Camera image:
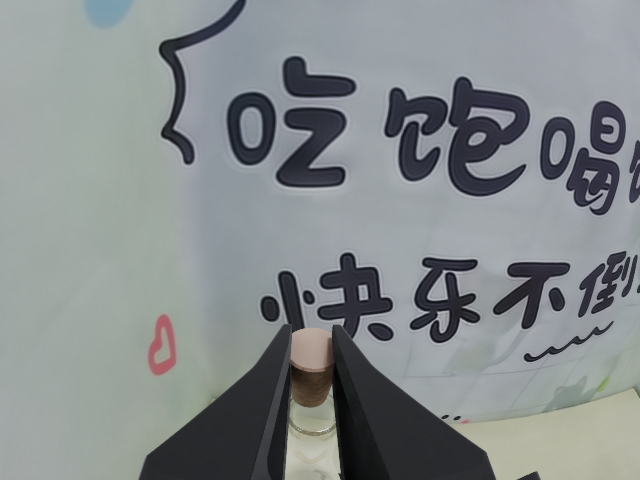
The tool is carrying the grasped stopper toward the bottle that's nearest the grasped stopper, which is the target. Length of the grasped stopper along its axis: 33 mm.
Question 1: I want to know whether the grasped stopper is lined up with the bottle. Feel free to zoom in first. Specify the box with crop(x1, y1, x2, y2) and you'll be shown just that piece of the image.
crop(230, 310, 390, 470)
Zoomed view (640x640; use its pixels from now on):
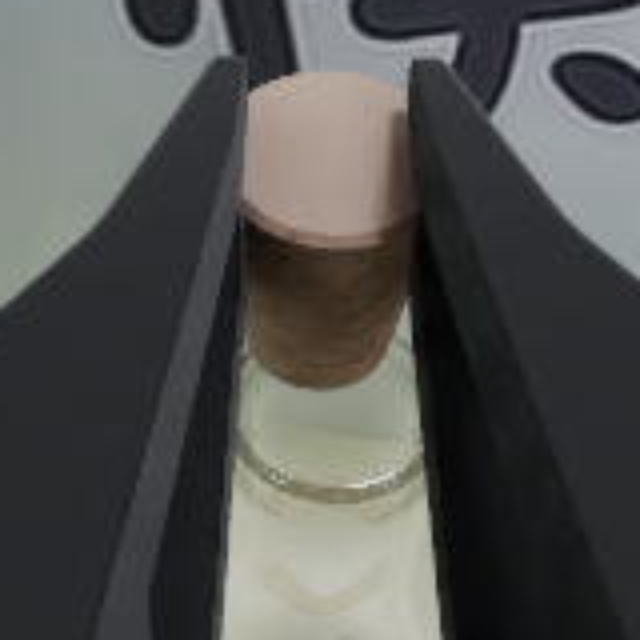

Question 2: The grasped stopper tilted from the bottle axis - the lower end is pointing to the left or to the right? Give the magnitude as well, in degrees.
Left, 1°

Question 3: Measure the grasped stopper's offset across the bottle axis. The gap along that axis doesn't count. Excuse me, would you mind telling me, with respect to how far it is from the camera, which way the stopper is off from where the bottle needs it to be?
Too far from the camera

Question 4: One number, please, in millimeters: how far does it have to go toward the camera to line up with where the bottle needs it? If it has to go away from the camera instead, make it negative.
+1.5 mm
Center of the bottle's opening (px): (336, 402)
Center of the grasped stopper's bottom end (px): (317, 333)
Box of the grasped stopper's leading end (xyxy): [243, 275, 390, 394]
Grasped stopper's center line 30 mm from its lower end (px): (331, 171)
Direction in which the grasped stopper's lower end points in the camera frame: [-0.07, 0.89, 0.45]
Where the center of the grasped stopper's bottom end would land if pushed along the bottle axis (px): (314, 390)
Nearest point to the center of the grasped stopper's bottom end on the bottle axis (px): (340, 345)
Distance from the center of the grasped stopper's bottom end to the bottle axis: 3.2 mm
